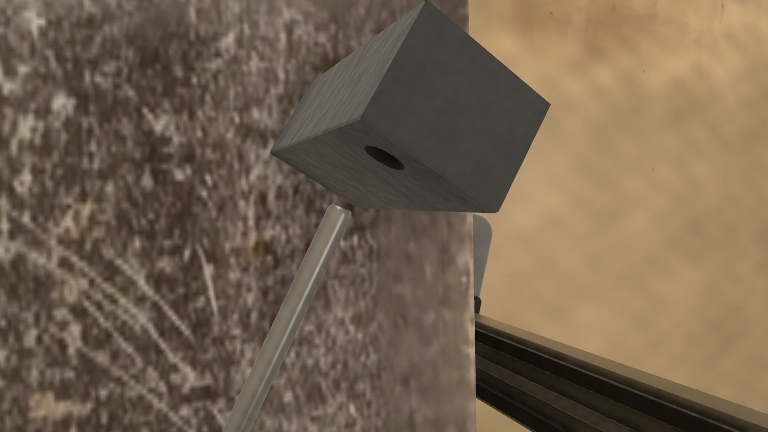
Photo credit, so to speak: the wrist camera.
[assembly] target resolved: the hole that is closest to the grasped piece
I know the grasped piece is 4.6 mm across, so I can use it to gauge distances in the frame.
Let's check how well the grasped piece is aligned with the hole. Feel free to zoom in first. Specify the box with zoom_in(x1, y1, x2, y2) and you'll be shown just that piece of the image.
zoom_in(260, 80, 510, 330)
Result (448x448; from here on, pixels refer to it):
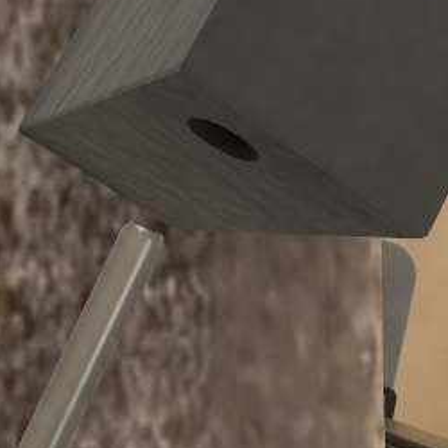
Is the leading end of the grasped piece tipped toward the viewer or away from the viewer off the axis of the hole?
toward
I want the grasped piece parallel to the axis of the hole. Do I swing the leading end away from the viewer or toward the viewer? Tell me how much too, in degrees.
13 degrees away
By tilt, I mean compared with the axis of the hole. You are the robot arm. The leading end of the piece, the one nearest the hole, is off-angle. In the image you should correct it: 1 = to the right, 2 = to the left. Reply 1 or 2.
1
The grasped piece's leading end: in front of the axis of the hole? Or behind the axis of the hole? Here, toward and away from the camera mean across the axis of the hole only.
behind
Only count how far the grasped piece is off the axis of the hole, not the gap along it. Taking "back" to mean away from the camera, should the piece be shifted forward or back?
forward
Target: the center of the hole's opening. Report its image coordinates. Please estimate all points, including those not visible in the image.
(222, 139)
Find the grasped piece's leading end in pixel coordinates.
(147, 228)
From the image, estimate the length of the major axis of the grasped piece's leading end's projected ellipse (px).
46
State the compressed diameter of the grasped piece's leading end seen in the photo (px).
3
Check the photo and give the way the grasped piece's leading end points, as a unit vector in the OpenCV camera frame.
[0.43, -0.90, -0.05]
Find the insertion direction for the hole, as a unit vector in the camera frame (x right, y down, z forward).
[0.46, -0.87, 0.18]
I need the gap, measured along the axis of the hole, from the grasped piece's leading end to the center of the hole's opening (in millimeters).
11.0
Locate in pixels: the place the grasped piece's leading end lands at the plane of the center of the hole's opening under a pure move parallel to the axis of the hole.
(198, 135)
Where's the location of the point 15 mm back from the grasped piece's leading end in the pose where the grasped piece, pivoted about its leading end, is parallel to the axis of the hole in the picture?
(74, 361)
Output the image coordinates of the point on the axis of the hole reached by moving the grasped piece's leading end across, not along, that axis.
(170, 235)
